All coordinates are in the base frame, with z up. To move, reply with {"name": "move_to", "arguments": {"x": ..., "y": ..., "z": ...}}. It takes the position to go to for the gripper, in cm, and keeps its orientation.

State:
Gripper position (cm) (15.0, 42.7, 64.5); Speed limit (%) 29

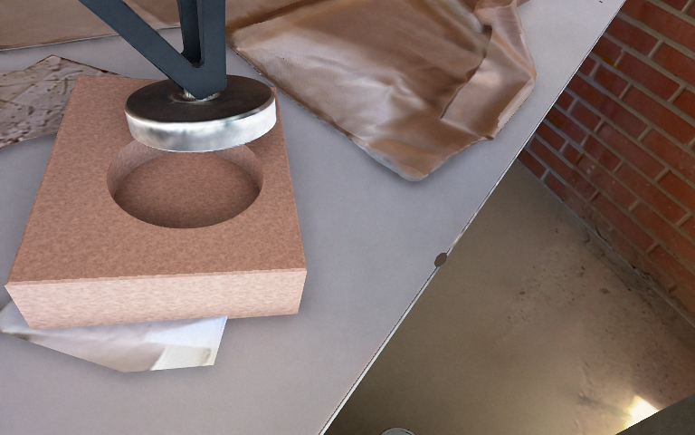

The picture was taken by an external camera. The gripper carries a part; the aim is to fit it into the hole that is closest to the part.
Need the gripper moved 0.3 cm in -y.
{"name": "move_to", "arguments": {"x": 15.0, "y": 42.4, "z": 64.5}}
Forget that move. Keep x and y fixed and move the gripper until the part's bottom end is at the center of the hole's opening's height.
{"name": "move_to", "arguments": {"x": 15.0, "y": 42.7, "z": 63.4}}
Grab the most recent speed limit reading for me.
29%
